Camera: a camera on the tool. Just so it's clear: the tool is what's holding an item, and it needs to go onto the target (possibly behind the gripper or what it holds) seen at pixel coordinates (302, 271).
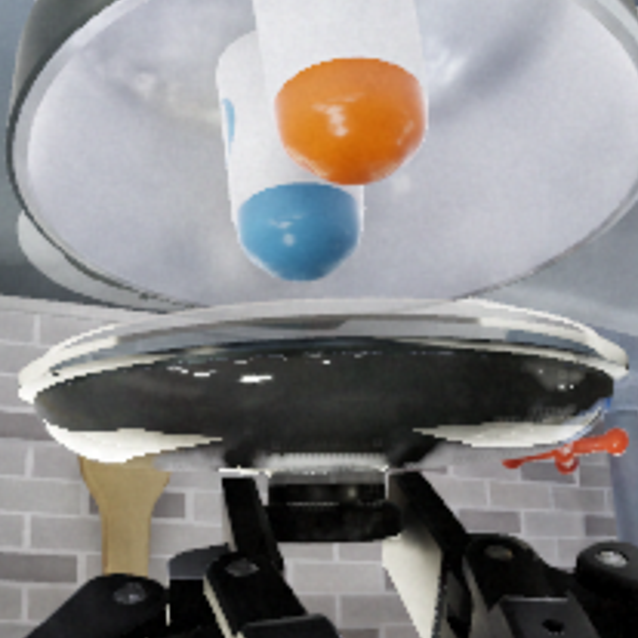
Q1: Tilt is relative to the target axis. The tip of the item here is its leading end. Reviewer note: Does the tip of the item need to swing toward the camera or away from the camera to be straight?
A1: The tip needs to swing 11° away from the camera.
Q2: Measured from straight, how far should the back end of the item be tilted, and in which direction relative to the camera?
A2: 11°, toward the camera
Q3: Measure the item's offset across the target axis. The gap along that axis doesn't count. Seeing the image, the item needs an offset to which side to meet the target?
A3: The left
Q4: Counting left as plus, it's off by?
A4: -2.9 mm
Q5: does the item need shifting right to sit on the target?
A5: no
